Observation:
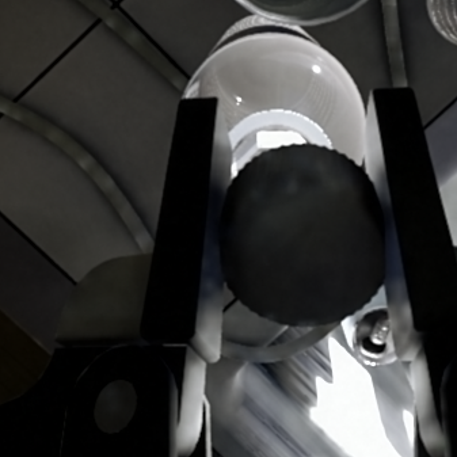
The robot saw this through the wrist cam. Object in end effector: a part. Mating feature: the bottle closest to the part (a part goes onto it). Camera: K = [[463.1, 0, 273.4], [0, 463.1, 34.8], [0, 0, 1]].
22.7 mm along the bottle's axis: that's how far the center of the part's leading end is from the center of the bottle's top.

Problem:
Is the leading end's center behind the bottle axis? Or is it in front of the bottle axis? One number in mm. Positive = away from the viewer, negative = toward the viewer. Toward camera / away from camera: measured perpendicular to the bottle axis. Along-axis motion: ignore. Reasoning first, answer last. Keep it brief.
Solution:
Leading end at (301, 216), bottle at (277, 189)
Gap along the axis ≈ 22.7 mm
Pushed straight on, it lands at (292, 169)
Its miss has a component of 17.2 px toward the viewer
Scale that way ≈ 4.08 px/mm
Offset = 17.2 / 4.08 = 4.2 mm
Answer: -4.2
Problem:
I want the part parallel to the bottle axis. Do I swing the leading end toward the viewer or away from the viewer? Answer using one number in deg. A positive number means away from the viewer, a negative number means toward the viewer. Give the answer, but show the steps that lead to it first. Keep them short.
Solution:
Leading end at (301, 216)
10 mm back along its center line: (303, 251)
If it were straight, that would be at (307, 245)
The difference has a component of 5.2 px away from the viewer
At about 5.72 px/mm, that's 5.2 / 5.72 = 0.9 mm
Its back end leans asin(0.9 / 10) = 5° that way, so its leading end points toward the viewer
Answer: 5
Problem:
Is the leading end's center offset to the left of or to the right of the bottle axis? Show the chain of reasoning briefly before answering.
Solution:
Leading end at (301, 216), bottle at (277, 189)
Gap along the axis ≈ 22.7 mm
Pushed straight on, it lands at (292, 169)
Its miss has a component of 17.9 px to the right
Scale that way ≈ 4.23 px/mm
Offset = 17.9 / 4.23 = 4.2 mm
Answer: right
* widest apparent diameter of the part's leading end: 160 px
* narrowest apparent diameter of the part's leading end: 144 px
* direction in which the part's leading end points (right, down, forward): [0.03, -0.20, 0.98]
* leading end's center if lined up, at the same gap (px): (282, 240)
